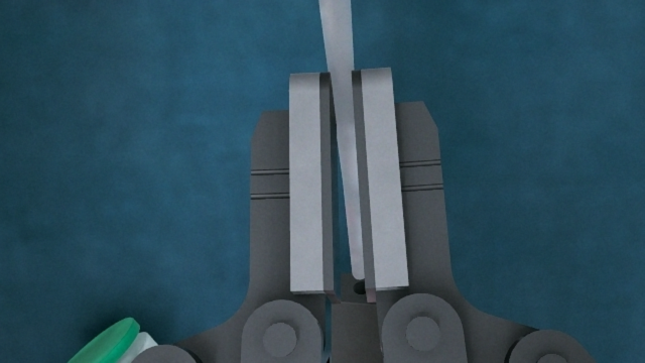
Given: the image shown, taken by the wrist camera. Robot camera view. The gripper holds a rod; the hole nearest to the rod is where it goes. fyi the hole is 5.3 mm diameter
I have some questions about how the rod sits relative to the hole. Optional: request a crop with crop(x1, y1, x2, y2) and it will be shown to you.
crop(260, 190, 420, 350)
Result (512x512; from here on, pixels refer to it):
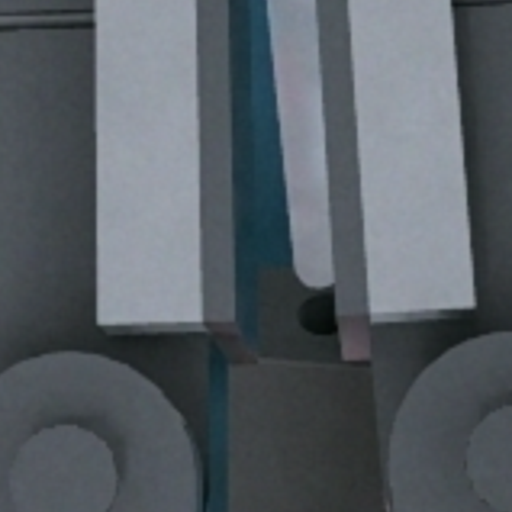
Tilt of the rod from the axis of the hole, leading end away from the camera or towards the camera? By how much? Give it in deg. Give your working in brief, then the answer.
If it were straight, the rod would be seen about 44° from end-on
It's seen about 20° from end-on
Its rear end leans 44 - 20 = 24° towards the camera, so its leading end points away from the camera
=> Away, 24°
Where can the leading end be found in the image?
(318, 268)
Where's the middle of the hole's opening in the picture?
(324, 314)
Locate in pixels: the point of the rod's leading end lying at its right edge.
(342, 266)
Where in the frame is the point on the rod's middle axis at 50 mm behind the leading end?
(296, 31)
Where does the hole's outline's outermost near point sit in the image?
(326, 335)
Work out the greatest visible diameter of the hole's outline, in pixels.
56 px
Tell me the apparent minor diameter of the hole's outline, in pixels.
41 px
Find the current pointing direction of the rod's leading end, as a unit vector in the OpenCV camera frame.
[0.08, 0.46, 0.88]
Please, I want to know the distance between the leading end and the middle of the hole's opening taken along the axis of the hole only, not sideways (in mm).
6.7 mm
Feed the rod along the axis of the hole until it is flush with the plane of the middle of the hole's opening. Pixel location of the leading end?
(323, 317)
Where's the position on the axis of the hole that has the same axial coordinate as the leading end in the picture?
(320, 264)
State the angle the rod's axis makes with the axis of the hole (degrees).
24°
